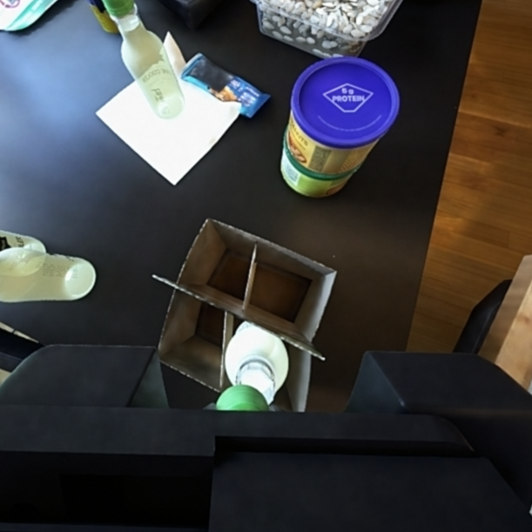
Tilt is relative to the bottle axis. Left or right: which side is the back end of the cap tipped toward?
Right
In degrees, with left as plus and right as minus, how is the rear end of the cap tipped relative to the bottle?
-7°
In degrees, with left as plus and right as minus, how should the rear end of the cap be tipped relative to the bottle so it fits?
+7°
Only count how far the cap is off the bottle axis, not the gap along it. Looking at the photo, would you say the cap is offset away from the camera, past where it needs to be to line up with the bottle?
Yes
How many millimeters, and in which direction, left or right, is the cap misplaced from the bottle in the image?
5 mm, left
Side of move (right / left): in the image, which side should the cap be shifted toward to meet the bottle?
Right
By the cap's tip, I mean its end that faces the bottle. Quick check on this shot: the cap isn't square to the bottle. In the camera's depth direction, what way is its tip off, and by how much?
Toward the camera, 6°
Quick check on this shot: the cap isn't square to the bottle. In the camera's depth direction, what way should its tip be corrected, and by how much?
Away from the camera, 6°
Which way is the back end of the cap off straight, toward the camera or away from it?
Away from the camera, by 6°.
